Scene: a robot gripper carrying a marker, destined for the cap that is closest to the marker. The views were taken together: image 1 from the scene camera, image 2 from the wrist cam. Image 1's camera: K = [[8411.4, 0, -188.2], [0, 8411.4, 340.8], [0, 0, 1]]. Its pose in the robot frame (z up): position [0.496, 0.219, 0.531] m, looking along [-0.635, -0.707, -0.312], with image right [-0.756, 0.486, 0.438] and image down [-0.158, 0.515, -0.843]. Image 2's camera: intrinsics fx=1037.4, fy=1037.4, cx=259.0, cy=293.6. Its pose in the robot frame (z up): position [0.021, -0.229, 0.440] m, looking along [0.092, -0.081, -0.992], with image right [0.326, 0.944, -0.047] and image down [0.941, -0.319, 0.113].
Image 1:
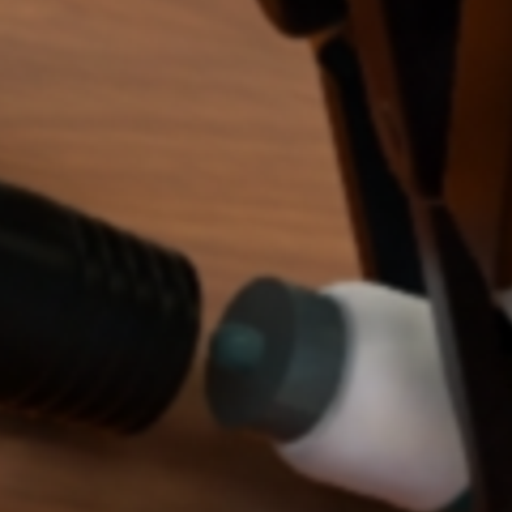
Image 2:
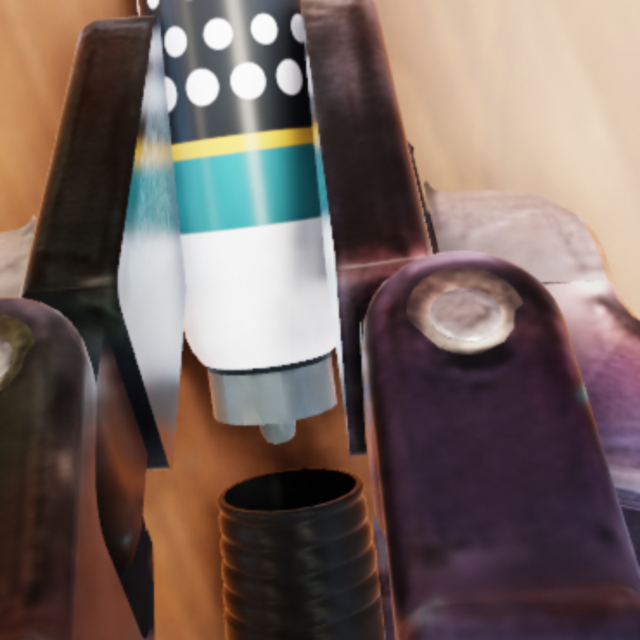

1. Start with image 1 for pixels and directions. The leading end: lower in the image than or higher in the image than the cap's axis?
Higher
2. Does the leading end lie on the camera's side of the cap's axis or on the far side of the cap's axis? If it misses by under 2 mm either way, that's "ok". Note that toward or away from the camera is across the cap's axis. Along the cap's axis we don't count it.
ok
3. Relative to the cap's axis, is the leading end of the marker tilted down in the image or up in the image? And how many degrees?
Down, 1 degree
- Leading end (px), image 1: (211, 340)
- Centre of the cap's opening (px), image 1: (147, 343)
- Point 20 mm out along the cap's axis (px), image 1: (350, 409)
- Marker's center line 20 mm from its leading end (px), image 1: (414, 403)
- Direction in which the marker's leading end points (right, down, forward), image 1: [-0.84, -0.25, -0.48]
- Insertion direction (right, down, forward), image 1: [-0.84, -0.26, -0.48]
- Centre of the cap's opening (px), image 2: (289, 489)
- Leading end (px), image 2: (280, 443)
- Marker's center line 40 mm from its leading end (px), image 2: (228, 51)
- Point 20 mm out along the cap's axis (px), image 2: (266, 301)
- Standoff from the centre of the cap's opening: 5.4 mm
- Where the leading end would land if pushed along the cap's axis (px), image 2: (286, 494)
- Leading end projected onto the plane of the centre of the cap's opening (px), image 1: (156, 322)
